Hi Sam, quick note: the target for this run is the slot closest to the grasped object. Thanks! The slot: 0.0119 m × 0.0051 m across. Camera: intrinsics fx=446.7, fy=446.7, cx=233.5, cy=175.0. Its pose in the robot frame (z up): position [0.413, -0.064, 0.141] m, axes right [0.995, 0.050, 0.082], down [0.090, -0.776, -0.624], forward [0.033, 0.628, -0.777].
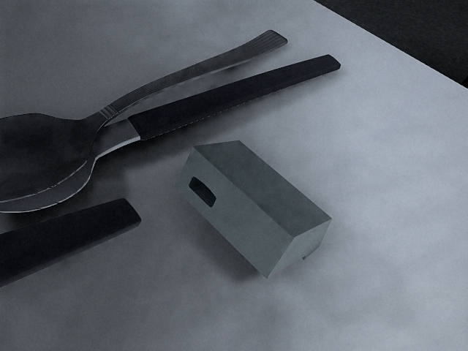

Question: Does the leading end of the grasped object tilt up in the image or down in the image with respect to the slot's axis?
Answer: Up
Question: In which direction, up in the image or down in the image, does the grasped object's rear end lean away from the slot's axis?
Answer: Down
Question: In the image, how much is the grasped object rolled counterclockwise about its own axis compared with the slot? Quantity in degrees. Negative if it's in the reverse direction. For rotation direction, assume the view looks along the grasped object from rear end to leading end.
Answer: -5
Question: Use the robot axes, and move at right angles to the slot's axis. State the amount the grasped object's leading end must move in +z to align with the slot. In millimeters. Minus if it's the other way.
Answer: 3.3
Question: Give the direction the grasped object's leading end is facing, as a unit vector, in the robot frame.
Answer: [0.67, 0.66, -0.33]
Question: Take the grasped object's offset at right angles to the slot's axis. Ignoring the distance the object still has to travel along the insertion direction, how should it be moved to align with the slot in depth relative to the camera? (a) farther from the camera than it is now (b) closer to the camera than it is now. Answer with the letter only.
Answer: b
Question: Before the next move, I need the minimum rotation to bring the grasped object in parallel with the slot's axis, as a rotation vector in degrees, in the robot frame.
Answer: [-6, 7, 1]
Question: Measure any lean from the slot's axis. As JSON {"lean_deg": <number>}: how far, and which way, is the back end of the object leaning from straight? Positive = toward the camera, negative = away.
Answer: {"lean_deg": -8}
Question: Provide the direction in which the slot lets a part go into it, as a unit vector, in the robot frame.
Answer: [0.61, 0.63, -0.48]
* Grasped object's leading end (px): (134, 210)
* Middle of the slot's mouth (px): (202, 191)
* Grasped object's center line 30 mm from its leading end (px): (31, 247)
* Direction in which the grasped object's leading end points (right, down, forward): [0.68, -0.25, 0.69]
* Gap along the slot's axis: 25.5 mm
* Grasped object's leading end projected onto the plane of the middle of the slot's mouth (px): (193, 195)
